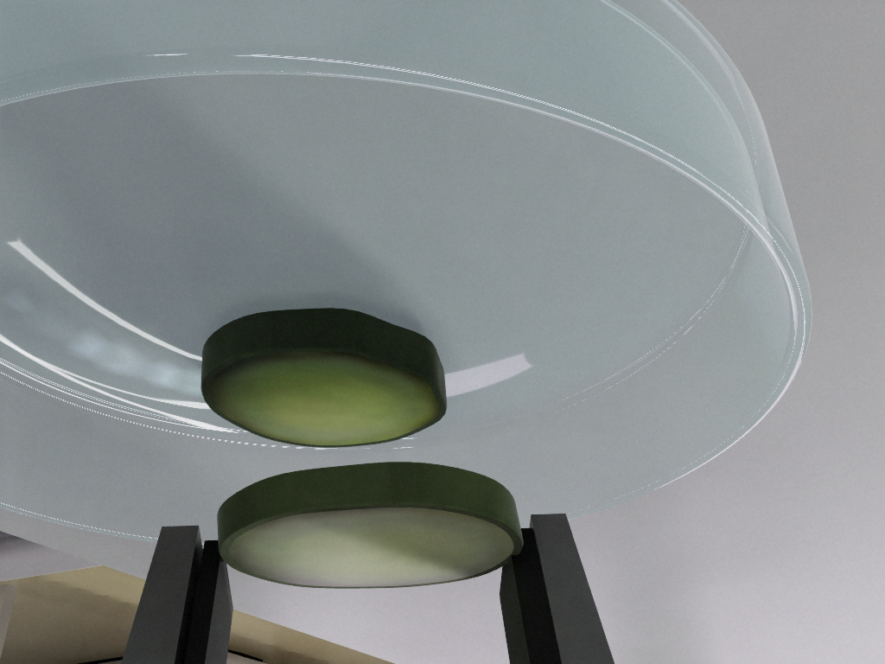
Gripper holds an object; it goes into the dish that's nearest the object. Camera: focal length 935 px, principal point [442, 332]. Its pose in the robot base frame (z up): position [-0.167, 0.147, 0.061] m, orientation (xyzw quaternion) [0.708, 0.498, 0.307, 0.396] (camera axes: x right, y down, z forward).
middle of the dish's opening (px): [315, 414]
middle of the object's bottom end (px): [367, 516]
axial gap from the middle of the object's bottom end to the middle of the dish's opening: 6.8 mm
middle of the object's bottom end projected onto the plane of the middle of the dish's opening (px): [367, 459]
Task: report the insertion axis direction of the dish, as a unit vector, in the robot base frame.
[0.00, 0.00, -1.00]
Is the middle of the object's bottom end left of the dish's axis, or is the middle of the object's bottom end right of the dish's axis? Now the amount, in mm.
5.7 mm right
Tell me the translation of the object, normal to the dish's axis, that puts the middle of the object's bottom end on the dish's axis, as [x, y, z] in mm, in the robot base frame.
[-13.4, -0.3, 0.0]
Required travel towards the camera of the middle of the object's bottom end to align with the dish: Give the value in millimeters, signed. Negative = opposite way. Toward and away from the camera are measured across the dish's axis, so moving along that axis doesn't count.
12.1
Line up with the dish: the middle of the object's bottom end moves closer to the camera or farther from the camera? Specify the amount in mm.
12.1 mm closer
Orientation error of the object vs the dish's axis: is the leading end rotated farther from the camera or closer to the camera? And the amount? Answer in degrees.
0 degrees
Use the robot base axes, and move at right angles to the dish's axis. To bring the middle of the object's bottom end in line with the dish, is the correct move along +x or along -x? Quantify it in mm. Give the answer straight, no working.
13.4 mm -x
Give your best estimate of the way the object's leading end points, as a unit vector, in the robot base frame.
[-0.01, -0.01, -1.00]
